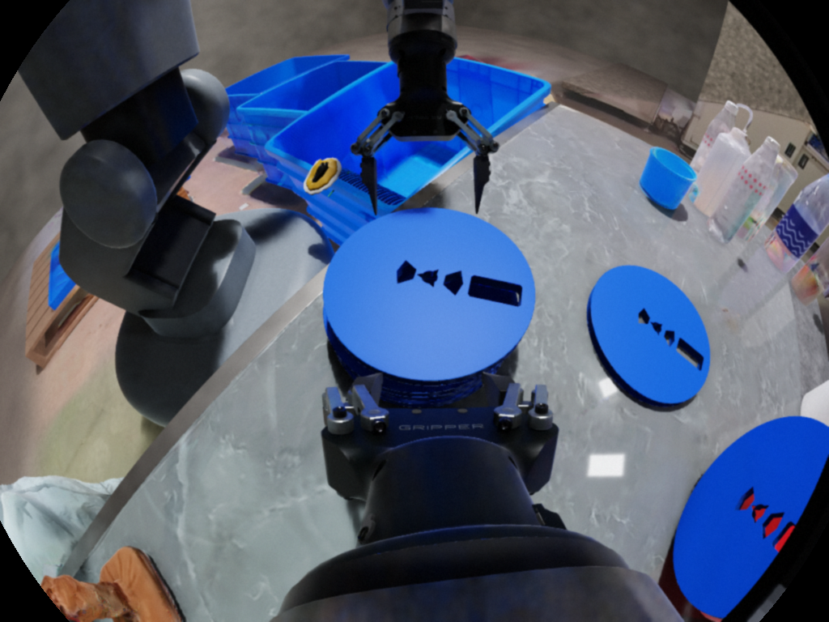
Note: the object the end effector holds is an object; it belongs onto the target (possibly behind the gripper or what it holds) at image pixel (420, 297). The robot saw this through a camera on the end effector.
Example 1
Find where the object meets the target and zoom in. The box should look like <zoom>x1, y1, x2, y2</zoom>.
<zoom>240, 110, 630, 500</zoom>
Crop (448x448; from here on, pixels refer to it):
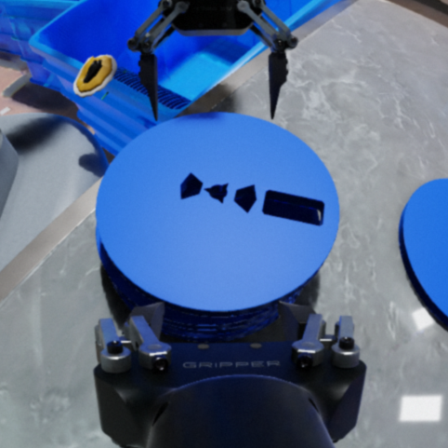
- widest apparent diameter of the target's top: 224 px
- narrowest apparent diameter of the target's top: 188 px
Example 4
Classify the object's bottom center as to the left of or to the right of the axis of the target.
right
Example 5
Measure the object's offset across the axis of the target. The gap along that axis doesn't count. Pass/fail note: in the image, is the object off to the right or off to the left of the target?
Off to the right
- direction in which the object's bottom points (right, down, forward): [0.03, 0.53, 0.85]
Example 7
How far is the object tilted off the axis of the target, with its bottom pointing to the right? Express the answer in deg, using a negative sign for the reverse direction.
0
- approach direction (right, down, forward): [0.03, 0.54, 0.84]
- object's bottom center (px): (217, 201)
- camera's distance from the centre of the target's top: 28.6 cm
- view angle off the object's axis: 37°
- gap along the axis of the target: 17.1 mm
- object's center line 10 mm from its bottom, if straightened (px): (217, 193)
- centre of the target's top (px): (207, 215)
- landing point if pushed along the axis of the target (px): (217, 214)
